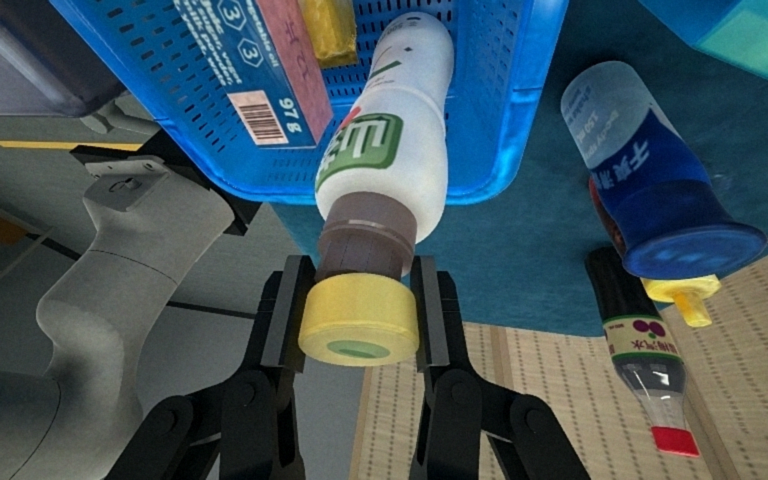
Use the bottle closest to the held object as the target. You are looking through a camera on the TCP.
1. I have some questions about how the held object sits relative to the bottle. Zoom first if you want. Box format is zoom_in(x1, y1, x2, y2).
zoom_in(280, 250, 470, 440)
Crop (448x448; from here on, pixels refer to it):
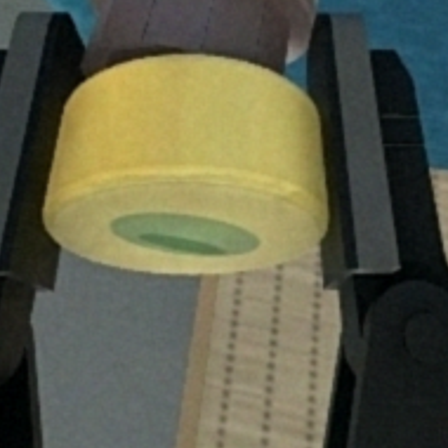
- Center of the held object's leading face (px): [193, 120]
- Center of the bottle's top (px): [179, 93]
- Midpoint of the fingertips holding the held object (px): [194, 66]
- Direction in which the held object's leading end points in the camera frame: [-0.01, -0.76, 0.65]
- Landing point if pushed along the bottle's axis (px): [200, 89]
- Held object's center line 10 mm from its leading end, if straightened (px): [178, 182]
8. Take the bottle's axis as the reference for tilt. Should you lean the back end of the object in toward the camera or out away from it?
away
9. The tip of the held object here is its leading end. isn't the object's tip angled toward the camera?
no
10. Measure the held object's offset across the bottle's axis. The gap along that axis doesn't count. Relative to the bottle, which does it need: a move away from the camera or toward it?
away
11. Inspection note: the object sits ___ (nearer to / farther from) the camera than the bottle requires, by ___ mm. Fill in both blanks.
Nearer to, 4 mm
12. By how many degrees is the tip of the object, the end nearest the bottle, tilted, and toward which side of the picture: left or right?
9° to the left
